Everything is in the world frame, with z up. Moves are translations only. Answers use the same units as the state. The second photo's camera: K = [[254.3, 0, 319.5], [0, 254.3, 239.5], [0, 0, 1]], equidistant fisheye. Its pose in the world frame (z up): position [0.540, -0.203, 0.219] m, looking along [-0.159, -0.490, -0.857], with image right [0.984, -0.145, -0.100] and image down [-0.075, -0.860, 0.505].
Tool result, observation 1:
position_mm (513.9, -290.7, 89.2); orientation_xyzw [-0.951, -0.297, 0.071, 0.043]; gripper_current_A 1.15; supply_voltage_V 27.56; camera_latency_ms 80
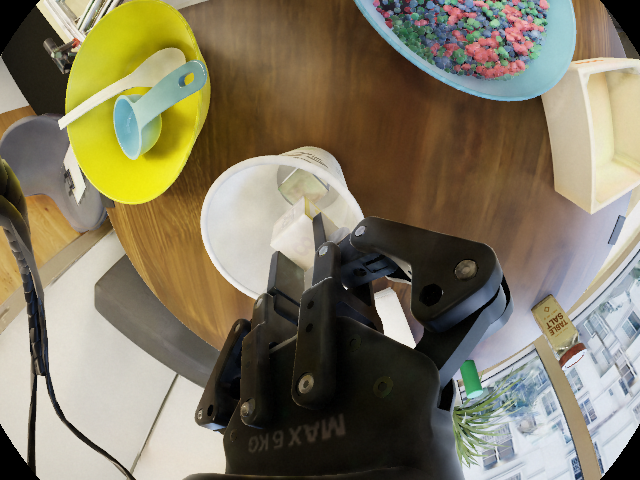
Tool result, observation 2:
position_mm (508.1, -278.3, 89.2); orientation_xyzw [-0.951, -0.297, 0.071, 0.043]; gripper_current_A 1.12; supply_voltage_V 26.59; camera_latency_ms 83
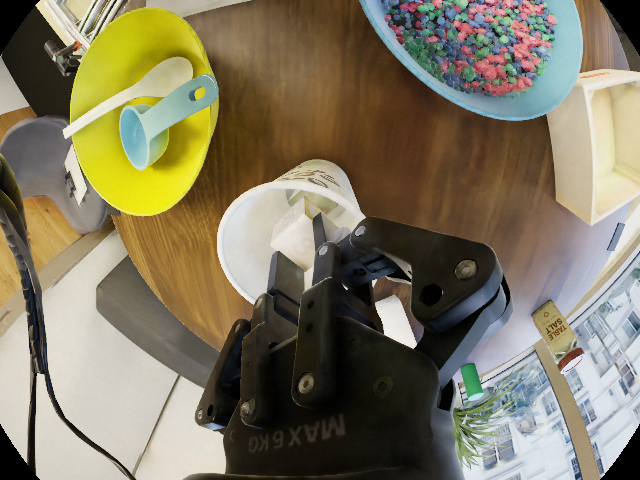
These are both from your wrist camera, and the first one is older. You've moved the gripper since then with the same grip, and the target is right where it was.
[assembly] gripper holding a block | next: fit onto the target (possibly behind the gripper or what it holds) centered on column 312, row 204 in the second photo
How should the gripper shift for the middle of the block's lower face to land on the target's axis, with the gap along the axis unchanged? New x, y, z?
(509.7, -278.4, 89.2)
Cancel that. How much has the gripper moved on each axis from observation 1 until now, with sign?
(-5.8, 12.4, 0.0)
